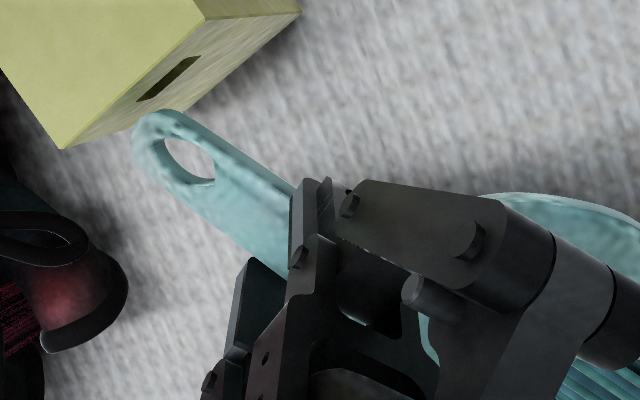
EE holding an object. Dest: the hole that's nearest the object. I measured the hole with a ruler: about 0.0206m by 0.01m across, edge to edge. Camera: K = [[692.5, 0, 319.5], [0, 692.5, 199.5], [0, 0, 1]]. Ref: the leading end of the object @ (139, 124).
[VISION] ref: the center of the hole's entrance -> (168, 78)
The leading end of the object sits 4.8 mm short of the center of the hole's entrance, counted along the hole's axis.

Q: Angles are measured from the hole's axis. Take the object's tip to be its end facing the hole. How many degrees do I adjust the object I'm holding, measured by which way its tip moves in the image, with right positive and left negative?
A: 19°

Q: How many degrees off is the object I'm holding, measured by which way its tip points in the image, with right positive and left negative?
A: -19°

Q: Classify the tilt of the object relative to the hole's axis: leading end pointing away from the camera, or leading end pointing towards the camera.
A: away

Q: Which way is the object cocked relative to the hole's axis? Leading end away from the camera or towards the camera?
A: away

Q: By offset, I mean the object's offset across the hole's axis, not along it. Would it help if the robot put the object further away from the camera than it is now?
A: No

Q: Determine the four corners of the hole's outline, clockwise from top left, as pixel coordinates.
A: (133, 103), (184, 57), (203, 54), (153, 98)

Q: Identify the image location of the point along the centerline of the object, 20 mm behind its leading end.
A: (198, 166)

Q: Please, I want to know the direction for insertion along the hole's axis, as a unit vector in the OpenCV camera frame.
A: [-0.58, -0.82, -0.04]

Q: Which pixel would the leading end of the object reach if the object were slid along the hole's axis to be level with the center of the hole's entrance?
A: (129, 109)

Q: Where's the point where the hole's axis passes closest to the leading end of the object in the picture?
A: (178, 93)
